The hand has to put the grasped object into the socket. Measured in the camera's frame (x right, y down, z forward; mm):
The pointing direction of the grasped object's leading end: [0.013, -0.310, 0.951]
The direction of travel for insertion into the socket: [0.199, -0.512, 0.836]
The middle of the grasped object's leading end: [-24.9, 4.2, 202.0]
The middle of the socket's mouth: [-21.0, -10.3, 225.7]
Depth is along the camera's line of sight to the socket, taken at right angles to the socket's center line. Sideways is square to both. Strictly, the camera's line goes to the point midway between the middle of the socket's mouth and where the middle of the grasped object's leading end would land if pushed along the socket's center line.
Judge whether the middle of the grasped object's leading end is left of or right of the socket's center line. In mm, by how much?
right, 1 mm

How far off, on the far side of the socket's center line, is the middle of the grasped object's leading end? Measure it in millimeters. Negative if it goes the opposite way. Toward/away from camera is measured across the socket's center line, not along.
-1

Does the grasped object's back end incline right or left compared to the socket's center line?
right

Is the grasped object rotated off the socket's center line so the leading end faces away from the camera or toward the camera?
away
